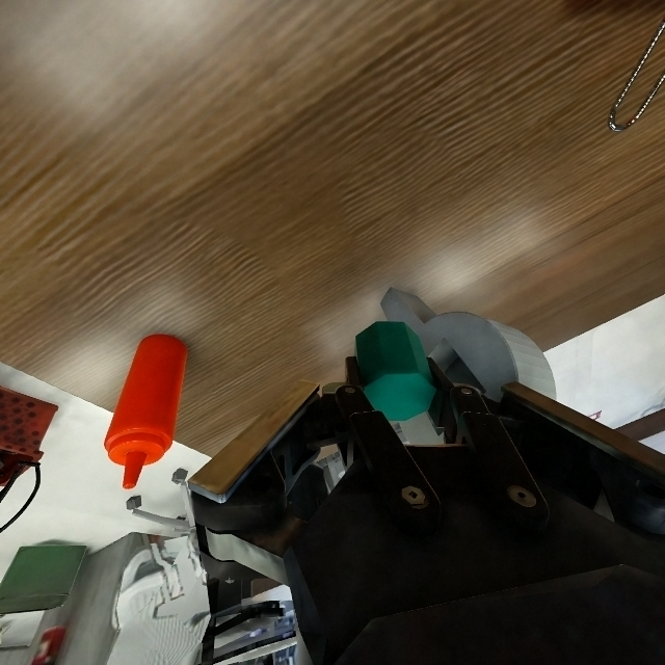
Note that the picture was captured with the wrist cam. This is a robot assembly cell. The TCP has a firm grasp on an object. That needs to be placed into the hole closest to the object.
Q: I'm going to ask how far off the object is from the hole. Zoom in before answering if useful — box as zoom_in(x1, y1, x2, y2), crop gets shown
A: zoom_in(330, 290, 530, 490)
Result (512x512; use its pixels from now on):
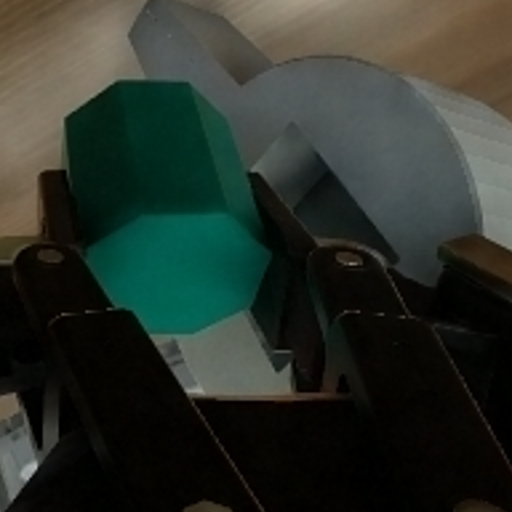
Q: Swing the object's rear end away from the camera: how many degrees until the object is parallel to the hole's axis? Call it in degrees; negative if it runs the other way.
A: +8
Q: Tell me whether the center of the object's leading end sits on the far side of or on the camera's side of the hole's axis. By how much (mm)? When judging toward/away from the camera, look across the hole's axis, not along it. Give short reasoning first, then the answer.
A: Leading end at [204, 245], hole at [284, 242]
Gap along the axis ≈ 19.7 mm
Pushed straight in, it lands at [268, 256]
Its miss has a component of 14.4 px away from the camera
Scale that way ≈ 3.28 px/mm
Offset = 14.4 / 3.28 = 4.4 mm
Answer: Far side, 4.4 mm
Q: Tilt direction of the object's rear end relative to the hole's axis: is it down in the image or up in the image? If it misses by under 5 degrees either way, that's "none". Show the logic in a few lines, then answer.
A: Leading end at [204, 245]
30 mm back along its center line: [121, 177]
If it were straight, that would be at [92, 226]
The difference has a component of 53.1 px up in the image
At about 4.79 px/mm, that's 53.1 / 4.79 = 11.1 mm
Its rear end leans asin(11.1 / 30) = 22° that way, so its leading end points down in the image
Answer: Up
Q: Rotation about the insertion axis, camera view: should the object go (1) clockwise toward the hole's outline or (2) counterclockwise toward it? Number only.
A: 2
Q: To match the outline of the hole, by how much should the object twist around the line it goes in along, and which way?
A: Anticlockwise, 7°.
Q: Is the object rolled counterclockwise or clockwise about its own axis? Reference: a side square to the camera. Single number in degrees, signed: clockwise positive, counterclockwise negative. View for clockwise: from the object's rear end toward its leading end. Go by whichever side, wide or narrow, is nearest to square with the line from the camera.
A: +28
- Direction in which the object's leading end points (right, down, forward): [0.70, 0.56, 0.45]
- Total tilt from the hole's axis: 23 degrees
